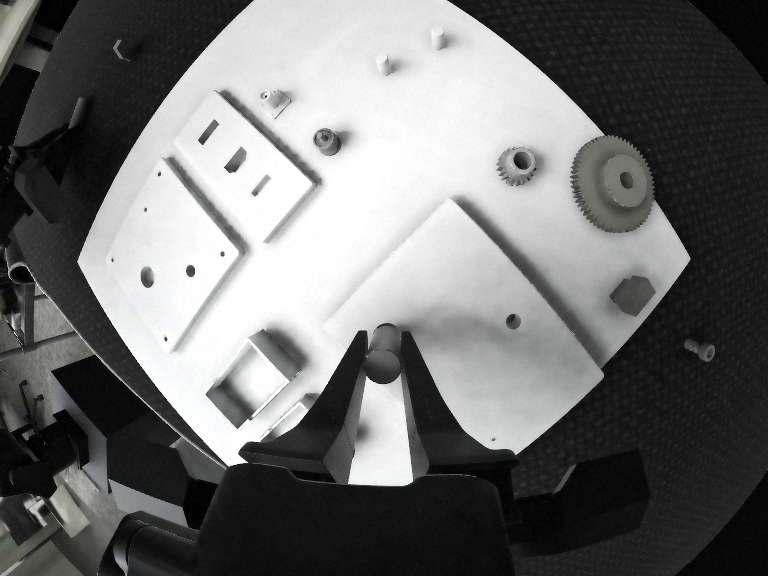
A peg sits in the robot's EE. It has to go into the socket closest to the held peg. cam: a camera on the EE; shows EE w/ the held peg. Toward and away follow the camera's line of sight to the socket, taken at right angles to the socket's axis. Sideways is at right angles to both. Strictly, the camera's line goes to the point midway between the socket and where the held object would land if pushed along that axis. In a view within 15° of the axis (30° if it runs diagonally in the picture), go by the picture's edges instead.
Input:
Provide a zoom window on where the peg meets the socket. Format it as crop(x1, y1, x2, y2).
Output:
crop(330, 310, 430, 410)
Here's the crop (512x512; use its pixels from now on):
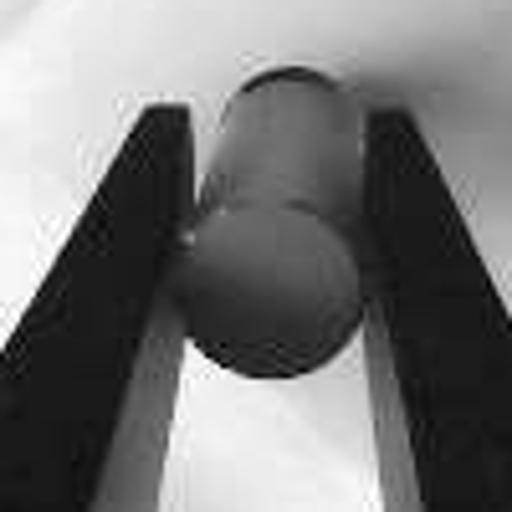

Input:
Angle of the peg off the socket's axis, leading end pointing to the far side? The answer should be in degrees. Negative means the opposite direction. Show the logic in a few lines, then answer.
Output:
If it were straight, the peg would be seen about 17° from end-on
It's seen about 14° from end-on
Its tail end leans 17 - 14 = 3° to the near side, so its leading end points to the far side
Answer: 3

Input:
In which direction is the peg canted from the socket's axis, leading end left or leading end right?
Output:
left
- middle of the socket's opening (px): [294, 140]
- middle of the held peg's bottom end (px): [289, 150]
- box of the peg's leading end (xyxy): [216, 79, 361, 220]
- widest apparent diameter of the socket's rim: 150 px
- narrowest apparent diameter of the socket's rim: 142 px
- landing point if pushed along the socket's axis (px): [293, 141]
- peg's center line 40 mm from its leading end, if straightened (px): [234, 275]
